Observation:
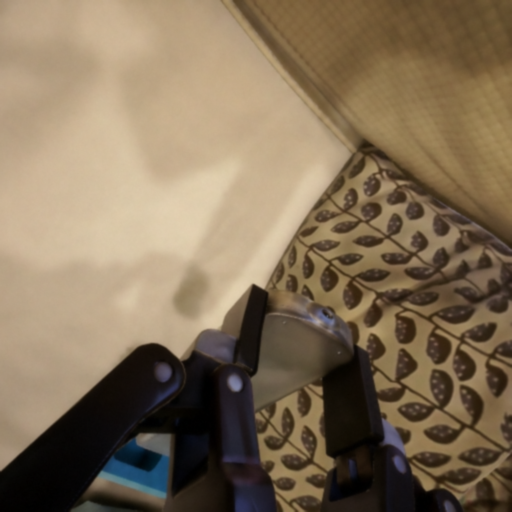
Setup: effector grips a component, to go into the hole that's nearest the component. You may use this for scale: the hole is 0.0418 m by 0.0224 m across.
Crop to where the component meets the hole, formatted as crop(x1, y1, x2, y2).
crop(20, 332, 200, 512)
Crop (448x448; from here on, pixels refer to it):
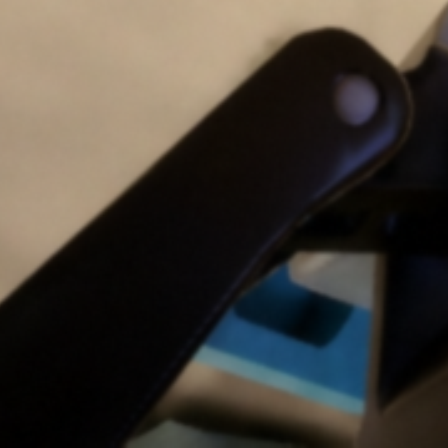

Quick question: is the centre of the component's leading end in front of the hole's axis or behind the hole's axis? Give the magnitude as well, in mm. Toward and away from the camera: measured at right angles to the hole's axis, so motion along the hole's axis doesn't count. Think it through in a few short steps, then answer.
Leading end at (333, 276), hole at (295, 291)
Gap along the axis ≈ 45.0 mm
Pushed straight in, it lands at (257, 282)
Its miss has a component of 39.8 px toward the viewer
Scale that way ≈ 3.15 px/mm
Offset = 39.8 / 3.15 = 12.6 mm
=> in front, 12.6 mm

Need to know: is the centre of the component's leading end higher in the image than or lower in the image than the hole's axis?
higher

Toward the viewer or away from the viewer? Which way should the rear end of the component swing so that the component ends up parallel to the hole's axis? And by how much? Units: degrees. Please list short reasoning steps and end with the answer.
Leading end at (333, 276)
10 mm back along its center line: (347, 265)
If it were straight, that would be at (352, 274)
The difference has a component of 4.9 px toward the viewer
At about 3.48 px/mm, that's 4.9 / 3.48 = 1.4 mm
Its rear end leans asin(1.4 / 10) = 8° that way, so its leading end points away from the viewer
=> away, 8°

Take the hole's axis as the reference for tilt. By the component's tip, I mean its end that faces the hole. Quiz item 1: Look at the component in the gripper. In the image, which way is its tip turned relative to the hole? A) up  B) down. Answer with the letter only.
B

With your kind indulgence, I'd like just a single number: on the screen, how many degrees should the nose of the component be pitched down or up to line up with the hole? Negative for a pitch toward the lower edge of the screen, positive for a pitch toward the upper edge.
+12°

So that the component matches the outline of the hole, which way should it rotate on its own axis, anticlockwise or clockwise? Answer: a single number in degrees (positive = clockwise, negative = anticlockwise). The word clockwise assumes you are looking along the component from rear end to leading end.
-2

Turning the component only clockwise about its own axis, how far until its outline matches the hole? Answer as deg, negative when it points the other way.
-2
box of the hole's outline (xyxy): [232, 233, 361, 347]
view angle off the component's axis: 24°
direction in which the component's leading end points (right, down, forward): [-0.56, 0.60, 0.57]
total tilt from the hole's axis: 15°
